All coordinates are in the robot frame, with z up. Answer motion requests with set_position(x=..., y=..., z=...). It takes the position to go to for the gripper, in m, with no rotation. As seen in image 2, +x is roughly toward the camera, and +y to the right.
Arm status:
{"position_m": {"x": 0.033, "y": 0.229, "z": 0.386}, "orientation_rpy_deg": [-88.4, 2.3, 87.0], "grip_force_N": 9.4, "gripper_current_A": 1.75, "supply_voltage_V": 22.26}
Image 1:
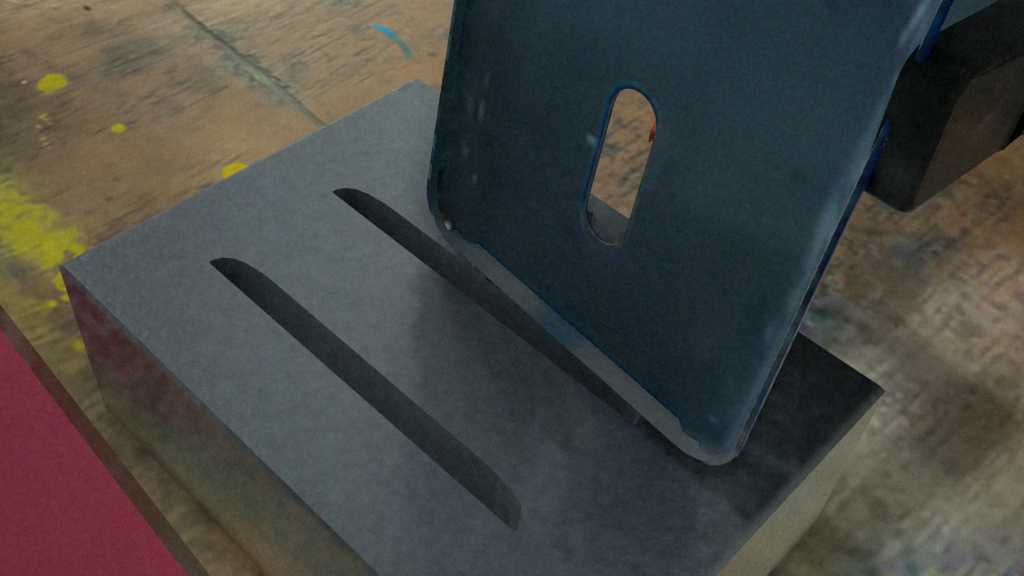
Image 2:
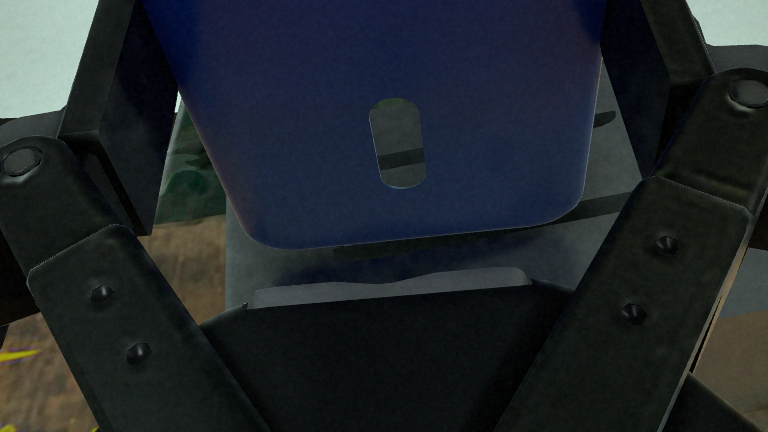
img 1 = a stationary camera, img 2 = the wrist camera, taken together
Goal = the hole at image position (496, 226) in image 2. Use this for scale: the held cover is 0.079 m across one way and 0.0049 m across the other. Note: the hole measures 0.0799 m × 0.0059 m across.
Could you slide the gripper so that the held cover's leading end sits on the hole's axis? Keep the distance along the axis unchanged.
set_position(x=0.031, y=0.249, z=0.386)
